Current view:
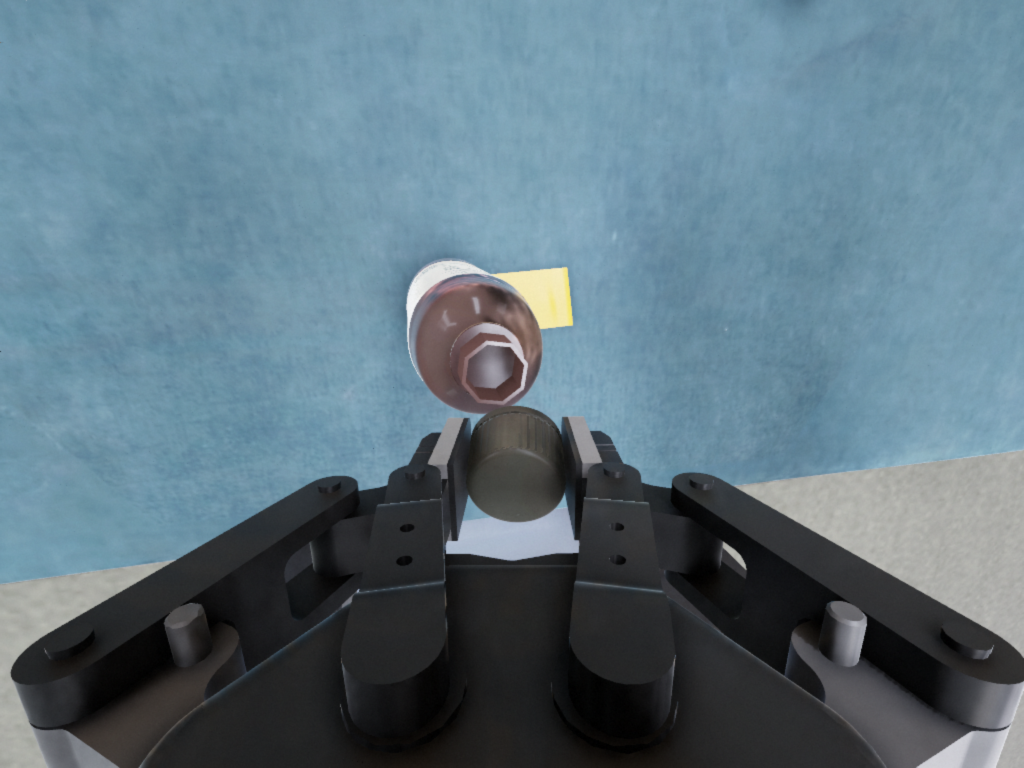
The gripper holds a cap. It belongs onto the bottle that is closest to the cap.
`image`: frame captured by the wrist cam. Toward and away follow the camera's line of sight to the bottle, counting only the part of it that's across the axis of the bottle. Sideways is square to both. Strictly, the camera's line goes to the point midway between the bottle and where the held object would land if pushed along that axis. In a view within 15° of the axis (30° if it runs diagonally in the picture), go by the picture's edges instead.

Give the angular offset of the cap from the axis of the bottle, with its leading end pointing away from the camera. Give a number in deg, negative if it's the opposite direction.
-8.7
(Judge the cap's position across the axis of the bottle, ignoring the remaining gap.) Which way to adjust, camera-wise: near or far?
Near.
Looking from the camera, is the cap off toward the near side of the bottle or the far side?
Far side
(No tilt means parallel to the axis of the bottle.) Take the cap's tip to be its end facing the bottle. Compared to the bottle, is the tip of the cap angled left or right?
Right.
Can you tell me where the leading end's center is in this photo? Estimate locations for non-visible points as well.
(516, 444)
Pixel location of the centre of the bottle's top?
(495, 373)
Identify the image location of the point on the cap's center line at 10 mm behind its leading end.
(516, 466)
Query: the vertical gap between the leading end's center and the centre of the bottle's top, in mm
28
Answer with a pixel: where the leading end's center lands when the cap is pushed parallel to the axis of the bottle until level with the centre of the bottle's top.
(500, 414)
